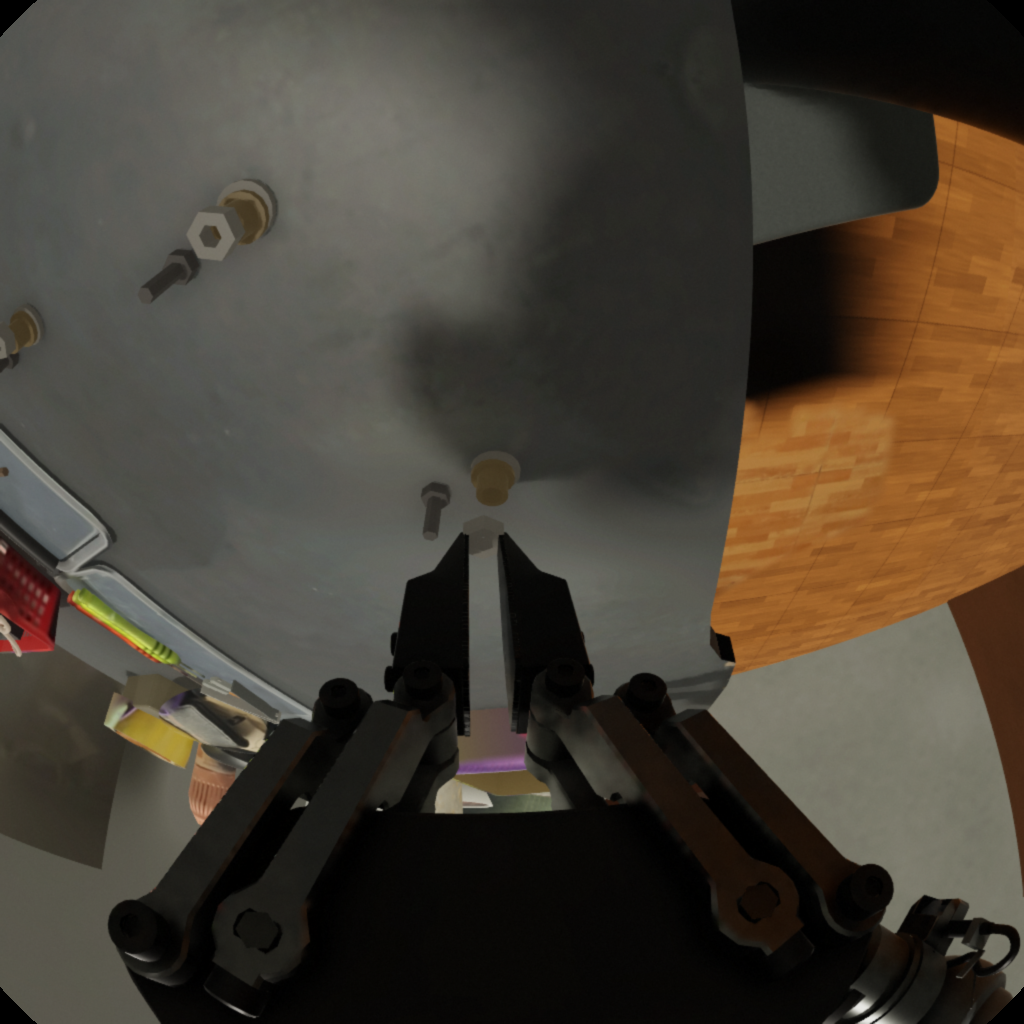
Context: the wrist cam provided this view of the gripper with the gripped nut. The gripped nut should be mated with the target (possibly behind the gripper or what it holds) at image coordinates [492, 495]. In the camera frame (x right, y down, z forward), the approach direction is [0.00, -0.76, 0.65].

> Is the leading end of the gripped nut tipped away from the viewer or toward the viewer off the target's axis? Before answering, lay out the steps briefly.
Leading end at (483,530)
10 mm back along its center line: (483,558)
If it were straight, that would be at (481,559)
The difference has a component of 1.6 px toward the viewer
At about 2.12 px/mm, that's 1.6 / 2.12 = 0.8 mm
Its back end leans asin(0.8 / 10) = 5° that way, so its leading end points away from the viewer
So: away
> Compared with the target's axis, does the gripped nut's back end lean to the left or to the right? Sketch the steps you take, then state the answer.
Leading end at (483,530)
10 mm back along its center line: (483,558)
If it were straight, that would be at (481,559)
The difference has a component of 2.1 px to the right
At about 3.7 px/mm, that's 2.1 / 3.7 = 0.6 mm
Its back end leans asin(0.6 / 10) = 3° that way, so its leading end points to the left
So: right
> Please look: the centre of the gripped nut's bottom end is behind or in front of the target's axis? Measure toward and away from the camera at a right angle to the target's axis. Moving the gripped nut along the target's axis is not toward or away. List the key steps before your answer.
Leading end at (483,530), target at (492,495)
Gap along the axis ≈ 15.2 mm
Pushed straight on, it lands at (485,491)
Its miss has a component of 3.6 px toward the viewer
Scale that way ≈ 2.23 px/mm
Offset = 3.6 / 2.23 = 1.6 mm
So: in front
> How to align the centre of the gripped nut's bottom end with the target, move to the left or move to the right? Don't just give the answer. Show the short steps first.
Leading end at (483,530), target at (492,495)
Gap along the axis ≈ 15.2 mm
Pushed straight on, it lands at (485,491)
Its miss has a component of 7.0 px to the left
Scale that way ≈ 3.28 px/mm
Offset = 7.0 / 3.28 = 2.1 mm
So: right
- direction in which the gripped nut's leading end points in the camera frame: [-0.06, -0.71, 0.70]
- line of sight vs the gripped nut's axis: 47°
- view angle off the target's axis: 47°
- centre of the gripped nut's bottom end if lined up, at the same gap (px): (490,534)
